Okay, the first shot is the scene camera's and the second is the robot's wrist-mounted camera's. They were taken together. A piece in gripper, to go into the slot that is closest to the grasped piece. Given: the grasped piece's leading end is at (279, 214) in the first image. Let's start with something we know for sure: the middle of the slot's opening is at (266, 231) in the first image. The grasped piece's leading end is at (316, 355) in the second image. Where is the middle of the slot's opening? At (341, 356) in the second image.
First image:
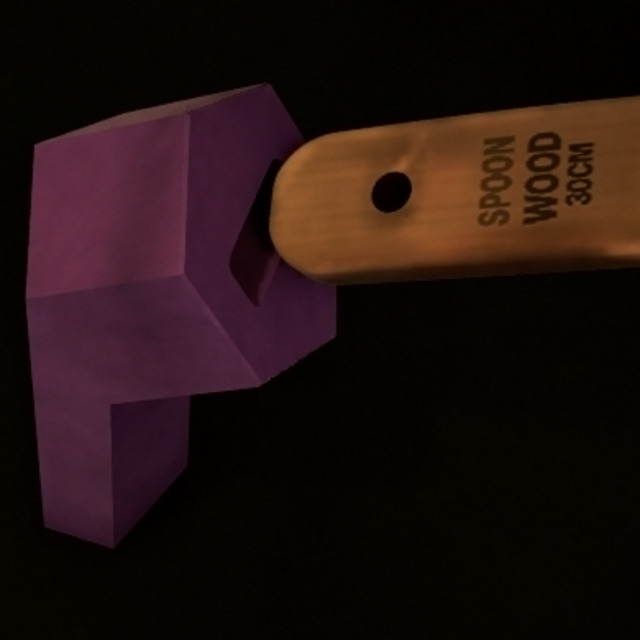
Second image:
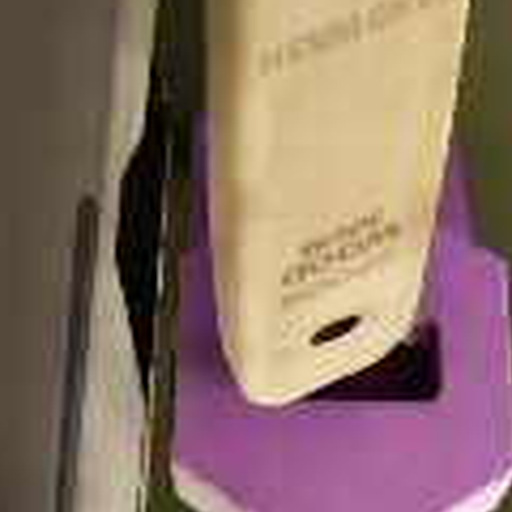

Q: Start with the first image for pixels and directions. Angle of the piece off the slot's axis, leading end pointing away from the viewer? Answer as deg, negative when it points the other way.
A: -2
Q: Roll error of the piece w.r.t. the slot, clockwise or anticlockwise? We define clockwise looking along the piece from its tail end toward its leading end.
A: anticlockwise
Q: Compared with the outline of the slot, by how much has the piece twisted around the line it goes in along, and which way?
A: Anticlockwise, 25°.
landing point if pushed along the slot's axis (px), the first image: (272, 215)
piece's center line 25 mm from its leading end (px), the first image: (436, 198)
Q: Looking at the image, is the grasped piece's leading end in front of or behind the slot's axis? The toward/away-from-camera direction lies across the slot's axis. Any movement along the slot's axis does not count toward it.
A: behind
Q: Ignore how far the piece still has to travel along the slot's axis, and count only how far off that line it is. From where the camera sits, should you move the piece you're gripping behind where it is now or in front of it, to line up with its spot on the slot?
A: In front
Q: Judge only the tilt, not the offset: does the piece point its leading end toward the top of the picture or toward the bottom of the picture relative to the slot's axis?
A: up
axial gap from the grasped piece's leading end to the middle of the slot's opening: 0.0013 m
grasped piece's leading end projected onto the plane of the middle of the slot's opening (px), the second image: (316, 358)
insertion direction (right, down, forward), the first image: [-0.86, 0.10, 0.49]
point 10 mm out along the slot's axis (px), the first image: (326, 221)
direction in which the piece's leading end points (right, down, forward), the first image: [-0.89, 0.05, 0.45]
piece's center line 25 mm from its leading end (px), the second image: (323, 282)
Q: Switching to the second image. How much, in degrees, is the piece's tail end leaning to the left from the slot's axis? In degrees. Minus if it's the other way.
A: -1
